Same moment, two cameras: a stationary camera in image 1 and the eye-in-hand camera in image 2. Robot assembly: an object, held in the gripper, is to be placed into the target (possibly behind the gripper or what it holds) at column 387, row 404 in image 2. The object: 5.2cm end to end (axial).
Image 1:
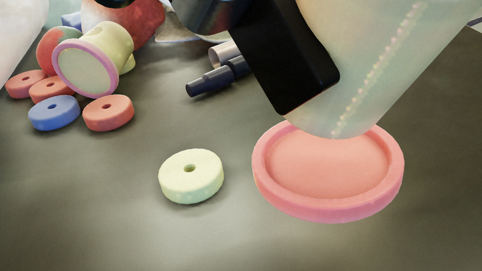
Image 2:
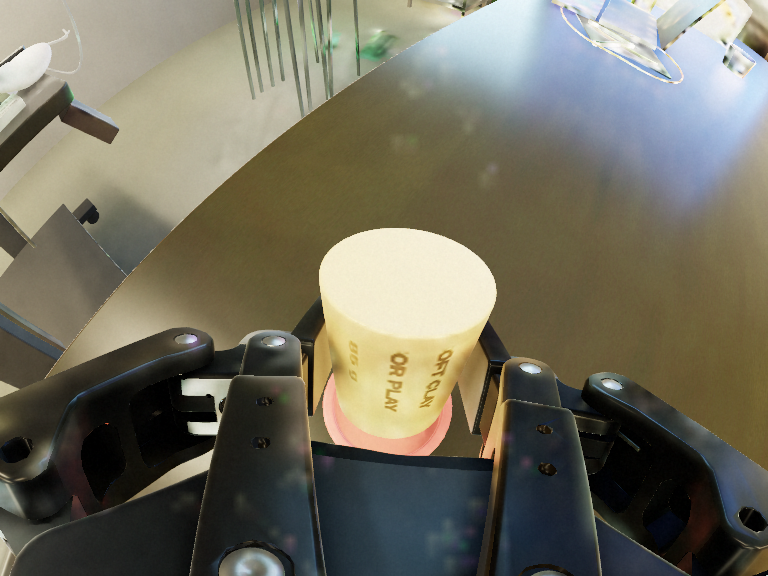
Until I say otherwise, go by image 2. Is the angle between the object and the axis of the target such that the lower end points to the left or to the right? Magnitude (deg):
3 deg left

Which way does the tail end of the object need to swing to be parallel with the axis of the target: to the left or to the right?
left

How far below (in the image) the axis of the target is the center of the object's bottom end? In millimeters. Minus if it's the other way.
0

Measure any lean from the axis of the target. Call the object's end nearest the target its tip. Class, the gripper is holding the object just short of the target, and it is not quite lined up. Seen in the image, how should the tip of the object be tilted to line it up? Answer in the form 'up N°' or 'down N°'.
up 23°

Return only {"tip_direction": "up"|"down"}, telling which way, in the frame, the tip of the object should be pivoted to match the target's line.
{"tip_direction": "up"}

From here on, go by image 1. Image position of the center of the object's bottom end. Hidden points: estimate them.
[324, 92]

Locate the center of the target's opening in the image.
[324, 152]

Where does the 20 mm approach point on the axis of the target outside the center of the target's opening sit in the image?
[325, 106]

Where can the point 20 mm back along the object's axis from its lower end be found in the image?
[346, 46]

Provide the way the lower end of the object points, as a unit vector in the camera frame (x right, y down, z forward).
[-0.13, 0.57, 0.82]

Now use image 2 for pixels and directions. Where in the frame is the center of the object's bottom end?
[390, 392]

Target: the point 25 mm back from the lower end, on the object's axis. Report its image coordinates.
[398, 345]

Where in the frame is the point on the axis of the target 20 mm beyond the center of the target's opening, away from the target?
[389, 395]

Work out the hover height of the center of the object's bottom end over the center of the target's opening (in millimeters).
25

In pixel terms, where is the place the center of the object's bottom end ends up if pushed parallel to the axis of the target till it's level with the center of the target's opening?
[388, 405]

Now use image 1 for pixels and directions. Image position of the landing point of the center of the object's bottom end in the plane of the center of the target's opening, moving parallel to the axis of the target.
[323, 152]

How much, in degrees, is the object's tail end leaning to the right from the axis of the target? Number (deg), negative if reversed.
17

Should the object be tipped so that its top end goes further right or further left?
left
